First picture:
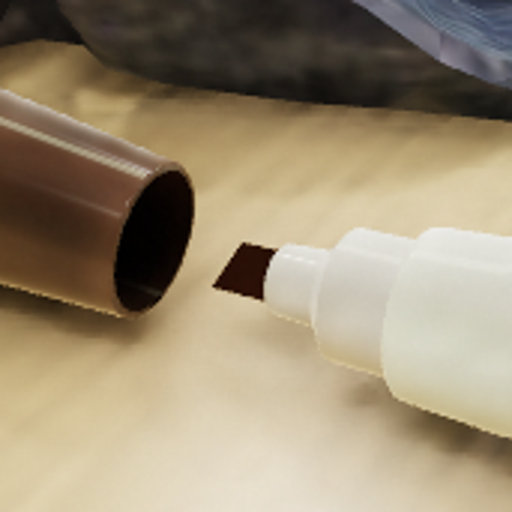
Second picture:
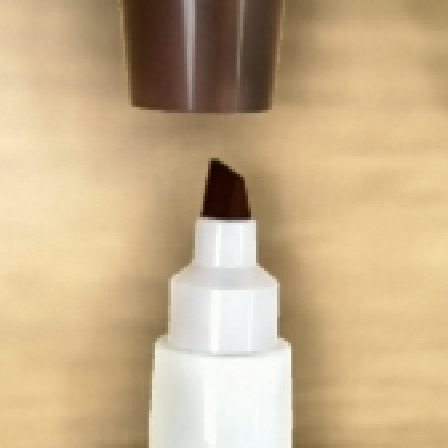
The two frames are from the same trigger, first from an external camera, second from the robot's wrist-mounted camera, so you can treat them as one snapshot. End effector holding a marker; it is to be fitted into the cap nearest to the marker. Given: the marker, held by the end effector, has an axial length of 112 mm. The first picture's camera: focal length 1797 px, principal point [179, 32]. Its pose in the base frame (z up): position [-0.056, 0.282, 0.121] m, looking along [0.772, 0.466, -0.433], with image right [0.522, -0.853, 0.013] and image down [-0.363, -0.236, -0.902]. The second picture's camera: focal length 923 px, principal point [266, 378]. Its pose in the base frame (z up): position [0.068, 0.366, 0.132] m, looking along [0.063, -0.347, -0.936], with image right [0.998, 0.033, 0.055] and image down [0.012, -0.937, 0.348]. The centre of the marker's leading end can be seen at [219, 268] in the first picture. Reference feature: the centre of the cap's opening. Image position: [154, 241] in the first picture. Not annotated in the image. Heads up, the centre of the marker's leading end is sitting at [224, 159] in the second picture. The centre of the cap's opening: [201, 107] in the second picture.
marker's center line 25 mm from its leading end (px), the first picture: [464, 330]
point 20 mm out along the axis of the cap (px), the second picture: [200, 290]
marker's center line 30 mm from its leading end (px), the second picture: [218, 418]
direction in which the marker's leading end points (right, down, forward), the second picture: [0.03, -0.97, -0.25]
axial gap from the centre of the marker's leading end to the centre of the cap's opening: 5.7 mm
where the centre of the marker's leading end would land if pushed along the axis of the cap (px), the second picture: [225, 106]
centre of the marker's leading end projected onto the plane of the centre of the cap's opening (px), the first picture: [168, 251]
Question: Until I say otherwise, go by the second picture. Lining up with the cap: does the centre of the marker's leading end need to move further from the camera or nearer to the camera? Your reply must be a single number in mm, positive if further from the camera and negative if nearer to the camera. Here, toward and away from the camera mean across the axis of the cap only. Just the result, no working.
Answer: -2.5
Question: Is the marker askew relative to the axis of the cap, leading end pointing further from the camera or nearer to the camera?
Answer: further
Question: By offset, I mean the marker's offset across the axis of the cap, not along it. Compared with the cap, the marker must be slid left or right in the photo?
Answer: Left
